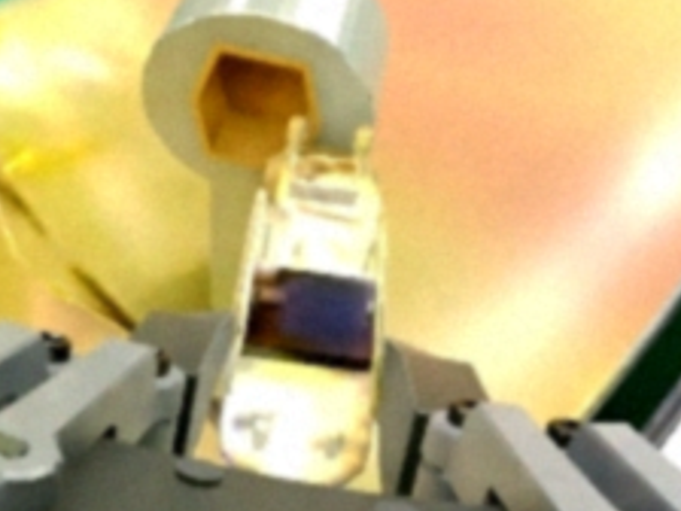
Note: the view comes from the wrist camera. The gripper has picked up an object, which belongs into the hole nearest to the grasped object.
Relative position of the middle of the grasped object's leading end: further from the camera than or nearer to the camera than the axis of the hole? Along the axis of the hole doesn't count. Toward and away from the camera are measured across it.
further

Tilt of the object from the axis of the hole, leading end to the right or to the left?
left

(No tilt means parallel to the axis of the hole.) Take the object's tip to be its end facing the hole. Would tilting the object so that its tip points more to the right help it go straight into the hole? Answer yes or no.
yes

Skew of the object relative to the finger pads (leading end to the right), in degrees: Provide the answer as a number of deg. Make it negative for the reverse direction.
-2.9
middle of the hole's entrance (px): (254, 113)
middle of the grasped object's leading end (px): (325, 149)
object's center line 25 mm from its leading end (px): (318, 222)
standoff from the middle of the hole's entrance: 1 mm
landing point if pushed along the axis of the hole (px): (326, 146)
